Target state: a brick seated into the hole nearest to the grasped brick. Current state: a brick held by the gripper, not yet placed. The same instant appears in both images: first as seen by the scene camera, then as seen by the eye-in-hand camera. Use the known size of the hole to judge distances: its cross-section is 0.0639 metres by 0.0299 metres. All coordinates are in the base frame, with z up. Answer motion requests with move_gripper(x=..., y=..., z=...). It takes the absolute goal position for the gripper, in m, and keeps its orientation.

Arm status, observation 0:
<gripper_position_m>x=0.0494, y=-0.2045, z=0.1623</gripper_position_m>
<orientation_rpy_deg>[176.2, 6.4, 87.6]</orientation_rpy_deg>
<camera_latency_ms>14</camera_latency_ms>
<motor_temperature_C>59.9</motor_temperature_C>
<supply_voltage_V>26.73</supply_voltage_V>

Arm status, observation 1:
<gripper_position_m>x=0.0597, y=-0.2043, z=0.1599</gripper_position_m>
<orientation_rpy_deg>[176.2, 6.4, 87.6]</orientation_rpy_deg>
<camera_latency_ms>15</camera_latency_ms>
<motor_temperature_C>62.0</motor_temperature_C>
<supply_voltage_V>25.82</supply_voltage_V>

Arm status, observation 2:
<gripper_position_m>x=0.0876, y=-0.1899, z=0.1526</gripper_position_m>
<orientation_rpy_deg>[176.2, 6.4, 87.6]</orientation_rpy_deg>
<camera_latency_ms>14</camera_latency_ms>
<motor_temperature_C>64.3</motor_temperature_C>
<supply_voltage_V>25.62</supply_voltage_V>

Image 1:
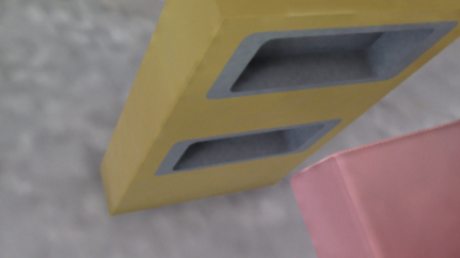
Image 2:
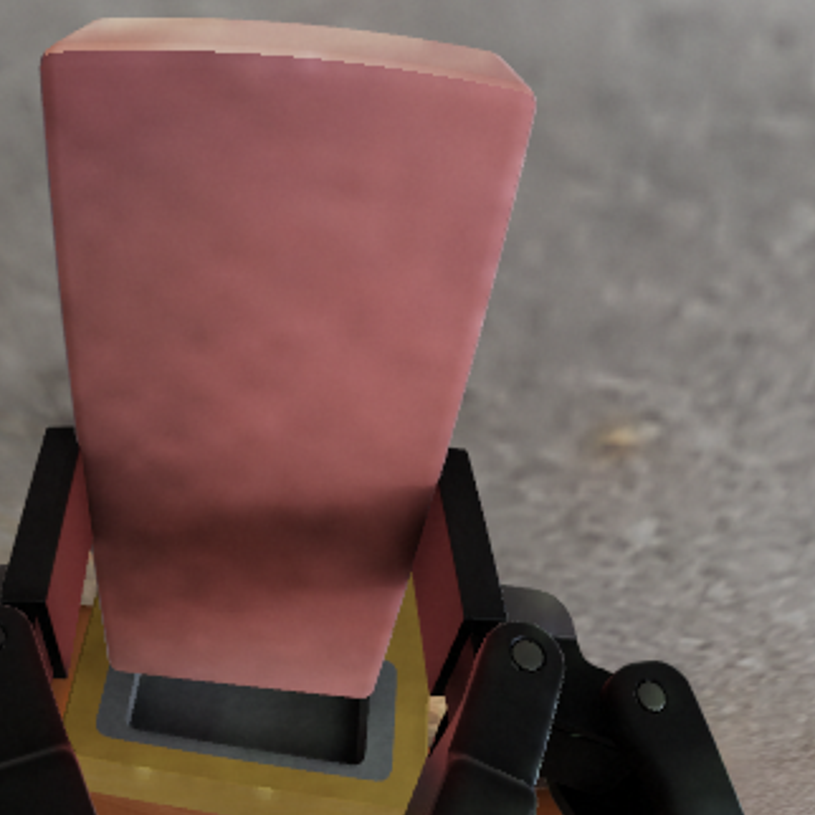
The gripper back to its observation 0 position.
move_gripper(x=0.0494, y=-0.2045, z=0.1623)
